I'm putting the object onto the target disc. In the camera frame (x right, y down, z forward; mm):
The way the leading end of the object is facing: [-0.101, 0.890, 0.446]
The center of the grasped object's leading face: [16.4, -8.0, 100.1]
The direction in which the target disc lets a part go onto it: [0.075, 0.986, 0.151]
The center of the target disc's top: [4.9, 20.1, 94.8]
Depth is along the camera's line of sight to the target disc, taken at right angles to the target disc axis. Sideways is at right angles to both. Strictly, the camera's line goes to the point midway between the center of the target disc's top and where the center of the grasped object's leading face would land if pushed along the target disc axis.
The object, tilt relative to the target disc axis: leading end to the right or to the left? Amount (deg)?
Left, 12°
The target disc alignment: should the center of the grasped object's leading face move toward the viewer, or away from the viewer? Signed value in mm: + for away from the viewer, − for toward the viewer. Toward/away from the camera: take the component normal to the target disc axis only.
-11
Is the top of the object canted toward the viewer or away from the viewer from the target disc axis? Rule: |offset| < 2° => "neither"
Toward
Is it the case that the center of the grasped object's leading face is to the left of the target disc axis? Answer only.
No
